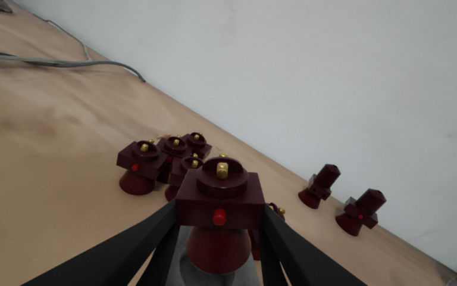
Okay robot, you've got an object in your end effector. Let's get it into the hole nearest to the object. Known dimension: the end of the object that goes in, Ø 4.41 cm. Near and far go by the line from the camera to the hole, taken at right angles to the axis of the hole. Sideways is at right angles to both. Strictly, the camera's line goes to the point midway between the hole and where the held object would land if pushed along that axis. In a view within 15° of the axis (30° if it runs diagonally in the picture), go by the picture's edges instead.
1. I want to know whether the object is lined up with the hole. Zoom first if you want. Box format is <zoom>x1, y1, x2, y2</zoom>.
<zoom>150, 56, 380, 286</zoom>
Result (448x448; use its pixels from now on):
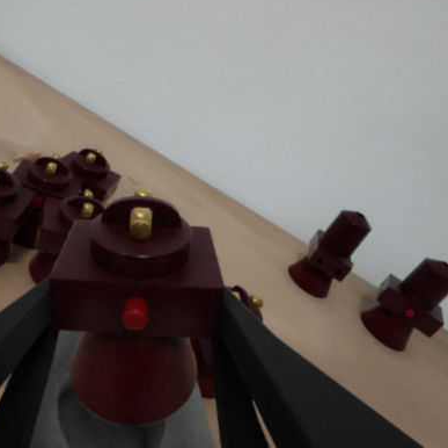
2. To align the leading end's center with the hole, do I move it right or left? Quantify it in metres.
Right, 0.0015 m
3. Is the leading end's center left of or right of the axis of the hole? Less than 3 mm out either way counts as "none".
none
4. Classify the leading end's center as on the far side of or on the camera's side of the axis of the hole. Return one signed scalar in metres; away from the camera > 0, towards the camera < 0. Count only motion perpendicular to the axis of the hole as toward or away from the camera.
-0.0061
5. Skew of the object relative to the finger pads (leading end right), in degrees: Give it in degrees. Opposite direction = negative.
0
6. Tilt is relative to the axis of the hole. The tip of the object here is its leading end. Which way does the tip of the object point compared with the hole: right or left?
Right
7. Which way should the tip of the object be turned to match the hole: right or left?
Left
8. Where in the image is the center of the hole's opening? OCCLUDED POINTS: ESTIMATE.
[113, 405]
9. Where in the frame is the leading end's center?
[134, 363]
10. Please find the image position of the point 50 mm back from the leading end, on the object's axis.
[140, 239]
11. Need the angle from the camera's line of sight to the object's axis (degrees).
42°
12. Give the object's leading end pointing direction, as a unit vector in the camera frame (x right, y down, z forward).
[-0.06, 0.94, 0.35]
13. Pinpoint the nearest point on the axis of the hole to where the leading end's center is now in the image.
[144, 354]
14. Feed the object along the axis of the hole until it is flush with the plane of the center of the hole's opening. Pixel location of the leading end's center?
[102, 416]
